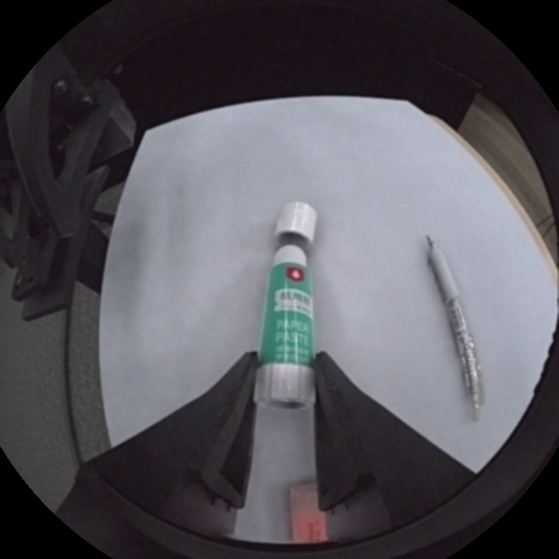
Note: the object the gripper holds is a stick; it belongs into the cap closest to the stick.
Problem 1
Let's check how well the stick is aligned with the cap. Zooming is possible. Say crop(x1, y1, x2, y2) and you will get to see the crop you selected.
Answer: crop(220, 180, 390, 350)
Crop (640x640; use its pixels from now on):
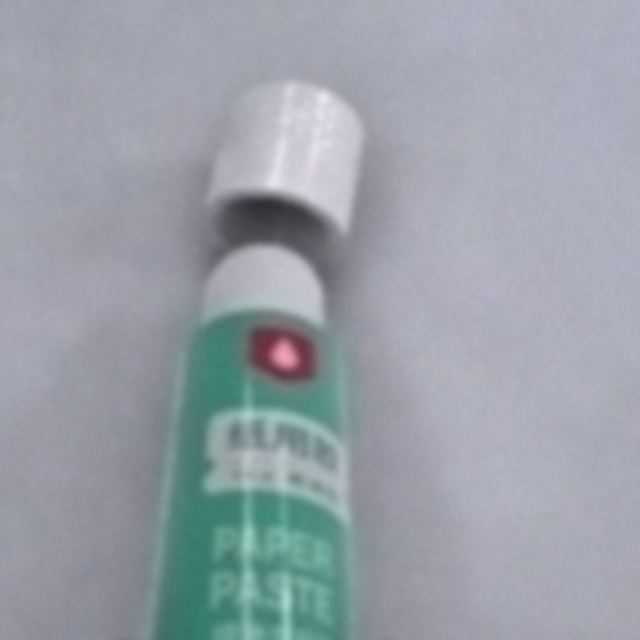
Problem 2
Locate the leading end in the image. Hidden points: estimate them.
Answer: [264, 285]
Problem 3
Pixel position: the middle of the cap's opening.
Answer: [273, 232]
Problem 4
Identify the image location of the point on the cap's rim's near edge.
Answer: [280, 198]
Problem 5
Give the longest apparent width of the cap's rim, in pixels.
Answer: 120 px
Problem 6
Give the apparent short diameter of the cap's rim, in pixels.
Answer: 66 px
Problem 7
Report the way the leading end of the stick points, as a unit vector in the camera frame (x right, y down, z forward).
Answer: [0.06, -0.73, 0.68]
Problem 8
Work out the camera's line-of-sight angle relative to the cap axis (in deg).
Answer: 56.4°
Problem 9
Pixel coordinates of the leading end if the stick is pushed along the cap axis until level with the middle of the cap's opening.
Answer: [275, 236]
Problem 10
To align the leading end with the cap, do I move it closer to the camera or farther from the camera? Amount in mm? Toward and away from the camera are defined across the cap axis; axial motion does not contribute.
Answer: Closer, 1.0 mm
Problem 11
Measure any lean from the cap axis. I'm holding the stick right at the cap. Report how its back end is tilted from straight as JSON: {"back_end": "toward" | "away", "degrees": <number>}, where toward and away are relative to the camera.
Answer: {"back_end": "toward", "degrees": 19.3}
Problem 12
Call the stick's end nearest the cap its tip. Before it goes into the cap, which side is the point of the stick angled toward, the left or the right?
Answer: It's angled toward the left.
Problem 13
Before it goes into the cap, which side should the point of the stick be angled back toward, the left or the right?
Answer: It should be angled back toward the right.
